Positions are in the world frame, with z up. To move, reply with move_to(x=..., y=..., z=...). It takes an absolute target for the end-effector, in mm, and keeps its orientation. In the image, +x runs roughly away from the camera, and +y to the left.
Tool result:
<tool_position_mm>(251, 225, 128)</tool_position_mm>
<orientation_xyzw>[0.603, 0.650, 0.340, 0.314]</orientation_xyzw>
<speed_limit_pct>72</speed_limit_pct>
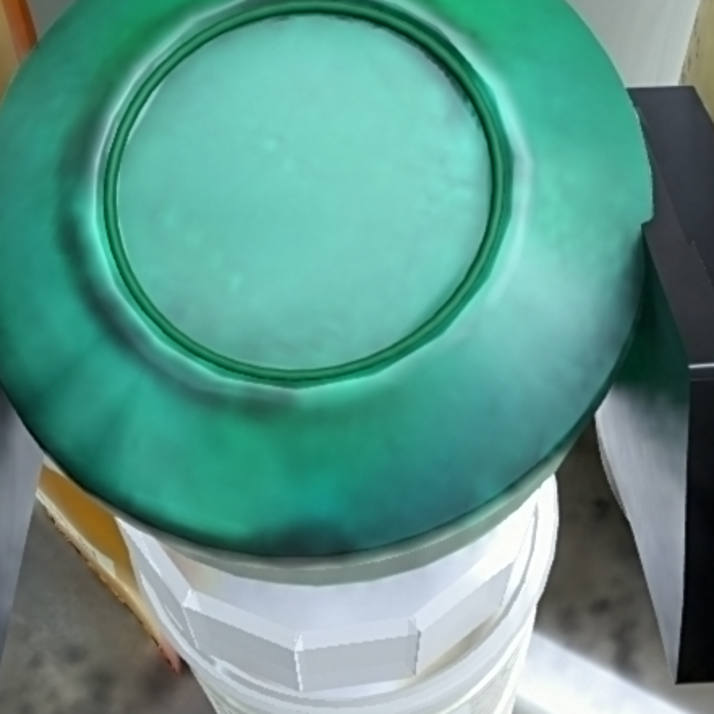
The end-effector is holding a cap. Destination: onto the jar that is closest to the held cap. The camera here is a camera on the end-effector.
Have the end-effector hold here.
move_to(x=251, y=225, z=128)

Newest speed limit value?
72%
